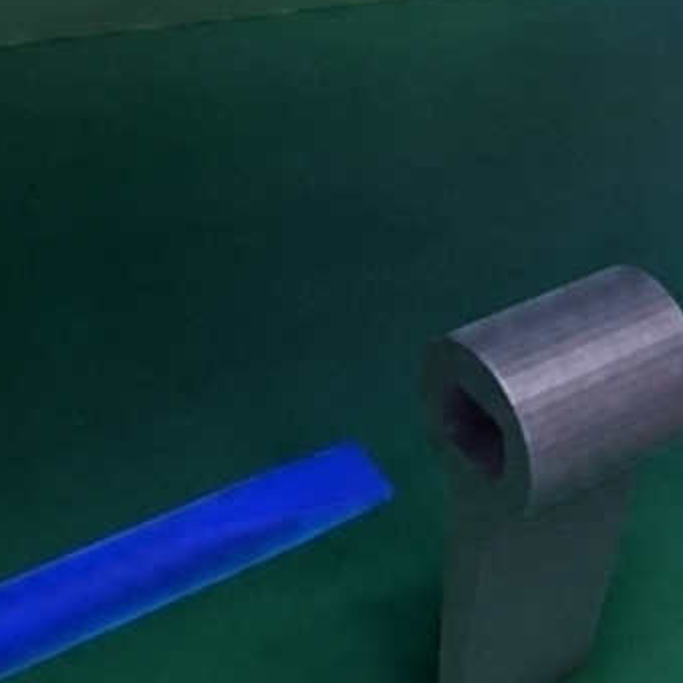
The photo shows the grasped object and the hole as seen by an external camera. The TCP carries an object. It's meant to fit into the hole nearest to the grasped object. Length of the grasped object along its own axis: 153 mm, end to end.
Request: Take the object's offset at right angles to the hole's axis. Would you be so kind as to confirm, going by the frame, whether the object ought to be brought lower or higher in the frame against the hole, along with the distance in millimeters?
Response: Lower, 1 mm

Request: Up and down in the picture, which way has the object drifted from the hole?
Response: Up
